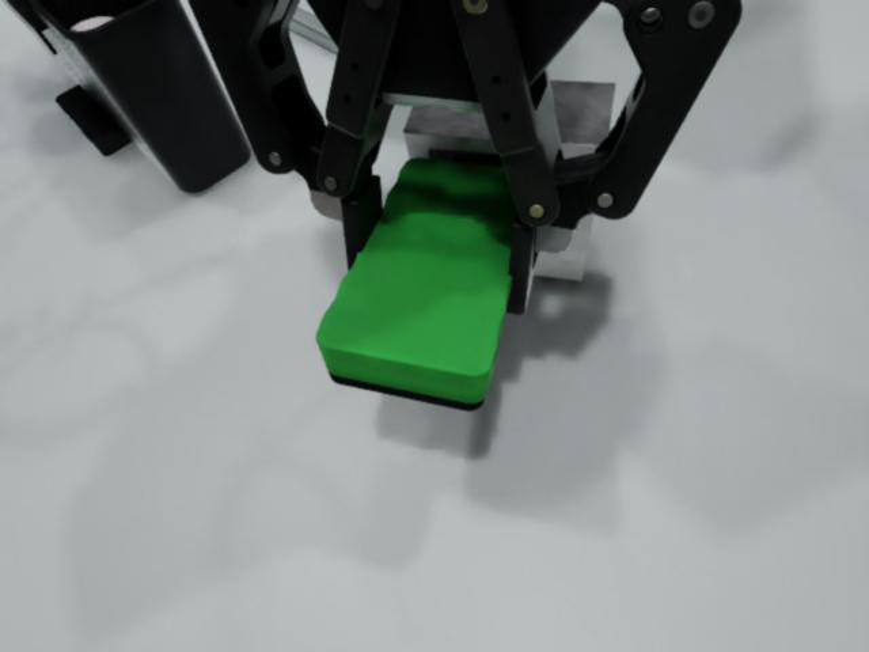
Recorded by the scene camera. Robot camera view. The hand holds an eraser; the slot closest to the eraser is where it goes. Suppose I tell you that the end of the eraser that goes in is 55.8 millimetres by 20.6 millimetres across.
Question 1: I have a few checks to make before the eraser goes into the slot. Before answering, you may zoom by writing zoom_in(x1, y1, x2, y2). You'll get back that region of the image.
zoom_in(190, 20, 660, 490)
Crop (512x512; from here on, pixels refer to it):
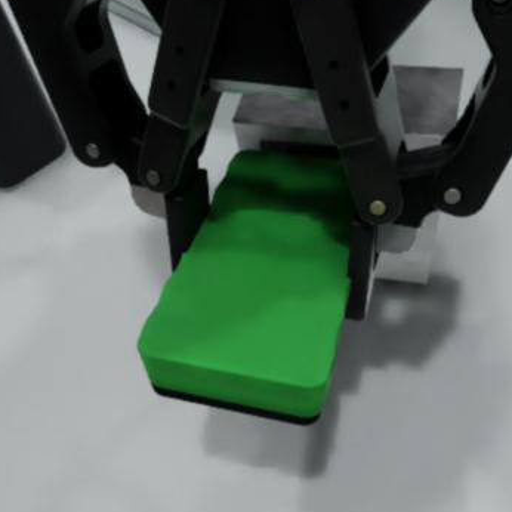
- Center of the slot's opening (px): (342, 170)
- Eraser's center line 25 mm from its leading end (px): (291, 217)
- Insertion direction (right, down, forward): [0.24, -0.86, 0.45]
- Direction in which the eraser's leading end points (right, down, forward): [0.27, -0.75, 0.60]
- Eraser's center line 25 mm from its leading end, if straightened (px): (292, 227)
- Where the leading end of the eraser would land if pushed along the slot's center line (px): (311, 161)

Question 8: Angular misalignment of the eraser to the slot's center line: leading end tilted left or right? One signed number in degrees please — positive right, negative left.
+3

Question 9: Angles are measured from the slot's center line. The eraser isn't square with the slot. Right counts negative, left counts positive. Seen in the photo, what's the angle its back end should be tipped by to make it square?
-3°

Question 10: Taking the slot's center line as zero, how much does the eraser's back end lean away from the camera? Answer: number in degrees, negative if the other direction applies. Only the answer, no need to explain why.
-11

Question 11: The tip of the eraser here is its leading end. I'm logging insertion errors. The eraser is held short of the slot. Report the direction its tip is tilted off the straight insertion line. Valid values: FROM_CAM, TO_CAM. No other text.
FROM_CAM

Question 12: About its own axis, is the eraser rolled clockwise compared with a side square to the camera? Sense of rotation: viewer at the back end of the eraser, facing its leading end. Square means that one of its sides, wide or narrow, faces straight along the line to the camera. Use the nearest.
No

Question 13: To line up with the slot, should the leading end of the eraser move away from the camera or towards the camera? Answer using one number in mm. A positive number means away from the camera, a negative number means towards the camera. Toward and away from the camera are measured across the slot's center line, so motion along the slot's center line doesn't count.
+1

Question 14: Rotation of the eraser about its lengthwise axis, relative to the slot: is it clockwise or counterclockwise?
Clockwise

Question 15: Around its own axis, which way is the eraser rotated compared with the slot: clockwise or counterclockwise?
Clockwise
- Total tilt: 11°
